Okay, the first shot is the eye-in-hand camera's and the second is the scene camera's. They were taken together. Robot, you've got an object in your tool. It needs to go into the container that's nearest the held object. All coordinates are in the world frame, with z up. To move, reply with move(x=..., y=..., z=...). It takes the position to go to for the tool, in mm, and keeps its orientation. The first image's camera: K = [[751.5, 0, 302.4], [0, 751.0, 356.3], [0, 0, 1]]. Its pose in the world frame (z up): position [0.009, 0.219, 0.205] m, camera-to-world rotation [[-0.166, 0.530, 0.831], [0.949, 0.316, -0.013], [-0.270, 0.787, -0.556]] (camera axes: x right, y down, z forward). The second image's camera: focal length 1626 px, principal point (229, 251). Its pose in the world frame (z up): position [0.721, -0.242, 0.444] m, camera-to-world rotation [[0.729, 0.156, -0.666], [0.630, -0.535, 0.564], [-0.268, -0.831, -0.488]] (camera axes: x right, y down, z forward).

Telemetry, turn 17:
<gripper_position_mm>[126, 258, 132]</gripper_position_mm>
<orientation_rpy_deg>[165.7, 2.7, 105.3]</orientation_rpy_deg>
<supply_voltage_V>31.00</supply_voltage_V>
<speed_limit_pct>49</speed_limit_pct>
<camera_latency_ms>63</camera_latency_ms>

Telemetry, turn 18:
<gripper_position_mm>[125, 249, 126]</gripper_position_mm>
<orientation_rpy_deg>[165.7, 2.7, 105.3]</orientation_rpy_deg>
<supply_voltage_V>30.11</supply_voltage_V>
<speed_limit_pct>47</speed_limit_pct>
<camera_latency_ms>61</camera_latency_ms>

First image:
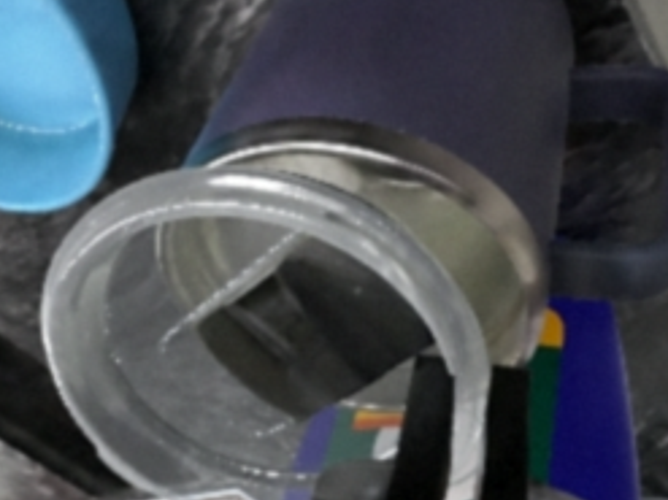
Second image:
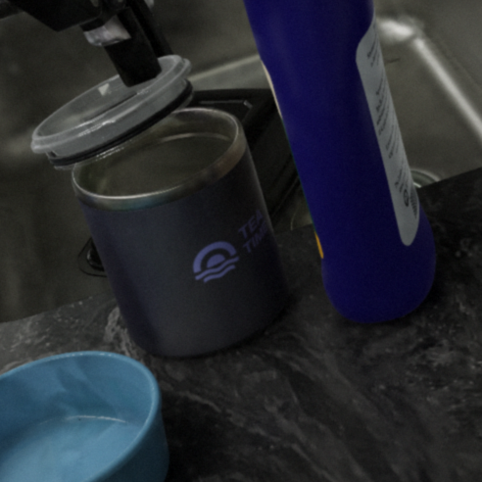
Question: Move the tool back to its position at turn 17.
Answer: move(x=126, y=258, z=132)
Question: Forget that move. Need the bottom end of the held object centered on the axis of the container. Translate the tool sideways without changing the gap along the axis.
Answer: move(x=130, y=260, z=126)
